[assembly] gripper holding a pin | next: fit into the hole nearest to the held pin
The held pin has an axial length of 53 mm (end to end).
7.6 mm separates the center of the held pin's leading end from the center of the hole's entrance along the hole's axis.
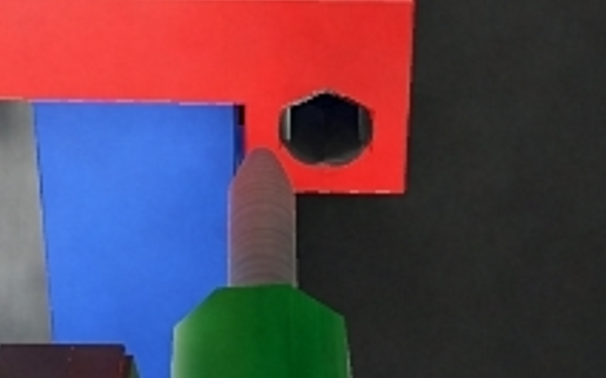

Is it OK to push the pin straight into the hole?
Not yet. Shift the pin 6 mm right and 3 mm away from the camera. Then push it straight in.
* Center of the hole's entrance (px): (325,131)
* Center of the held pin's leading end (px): (261,156)
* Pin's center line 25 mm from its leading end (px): (262,349)
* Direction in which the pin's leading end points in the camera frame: [0.10, -0.51, 0.85]
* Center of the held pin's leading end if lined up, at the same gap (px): (327,181)
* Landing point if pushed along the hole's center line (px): (262,107)
